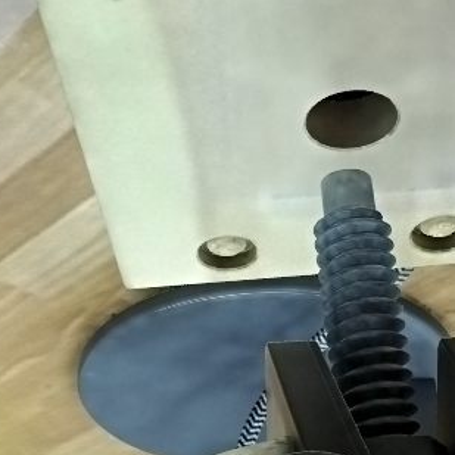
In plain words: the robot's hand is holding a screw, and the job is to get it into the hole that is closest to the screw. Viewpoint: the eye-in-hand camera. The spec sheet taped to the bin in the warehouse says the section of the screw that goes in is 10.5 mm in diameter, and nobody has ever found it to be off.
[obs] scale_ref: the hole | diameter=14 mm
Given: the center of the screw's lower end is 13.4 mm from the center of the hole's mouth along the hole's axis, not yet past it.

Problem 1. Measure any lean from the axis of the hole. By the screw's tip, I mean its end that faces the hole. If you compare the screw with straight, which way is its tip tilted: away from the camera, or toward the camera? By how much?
Toward the camera, 10 degrees
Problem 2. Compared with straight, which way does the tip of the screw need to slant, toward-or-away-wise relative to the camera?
Away from the camera
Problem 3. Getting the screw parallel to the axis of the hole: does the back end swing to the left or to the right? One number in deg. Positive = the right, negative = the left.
-1
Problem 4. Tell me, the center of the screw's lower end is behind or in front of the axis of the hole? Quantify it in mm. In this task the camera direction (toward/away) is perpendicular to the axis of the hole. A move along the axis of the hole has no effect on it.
in front, 3 mm
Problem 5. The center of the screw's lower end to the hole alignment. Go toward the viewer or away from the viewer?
away
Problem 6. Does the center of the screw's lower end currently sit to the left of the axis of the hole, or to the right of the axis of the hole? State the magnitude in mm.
left, 2 mm
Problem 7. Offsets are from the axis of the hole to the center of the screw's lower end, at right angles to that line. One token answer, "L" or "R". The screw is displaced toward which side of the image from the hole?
L
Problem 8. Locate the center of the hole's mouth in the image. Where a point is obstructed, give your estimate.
(351,121)
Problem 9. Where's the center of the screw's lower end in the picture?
(345,179)
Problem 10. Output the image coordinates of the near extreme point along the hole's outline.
(348,91)
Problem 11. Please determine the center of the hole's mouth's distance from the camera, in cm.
20.3 cm
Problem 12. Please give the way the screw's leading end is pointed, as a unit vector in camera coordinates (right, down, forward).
[-0.03, -0.90, 0.43]
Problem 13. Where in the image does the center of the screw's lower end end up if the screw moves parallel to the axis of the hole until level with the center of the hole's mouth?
(337,109)
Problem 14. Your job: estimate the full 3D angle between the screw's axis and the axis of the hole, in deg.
10°
